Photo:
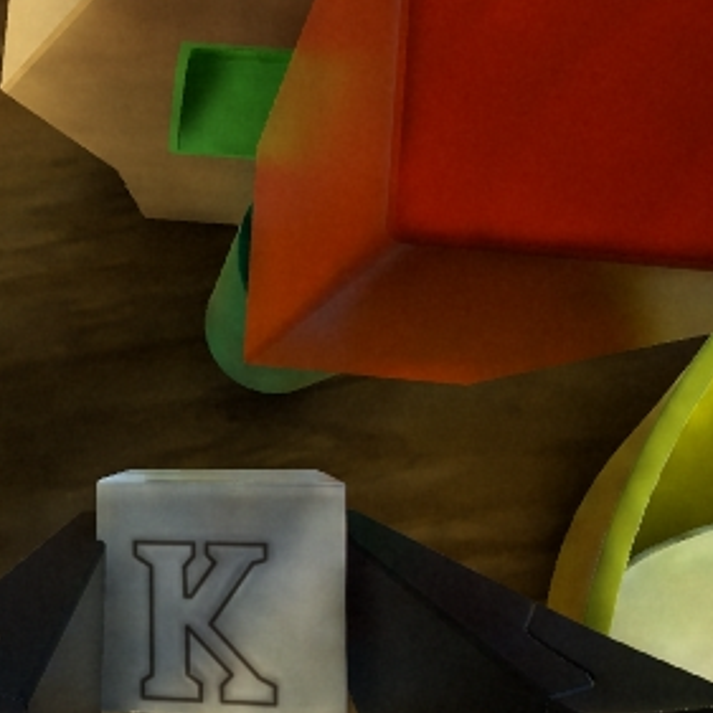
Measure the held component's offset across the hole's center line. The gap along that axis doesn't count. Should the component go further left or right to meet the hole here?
right
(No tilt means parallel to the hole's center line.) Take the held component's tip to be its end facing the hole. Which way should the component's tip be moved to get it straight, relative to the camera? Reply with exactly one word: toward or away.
away
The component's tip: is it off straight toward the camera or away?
Toward, by 3°.
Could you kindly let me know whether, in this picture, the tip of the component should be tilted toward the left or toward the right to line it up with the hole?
The tip should be tilted toward the right.
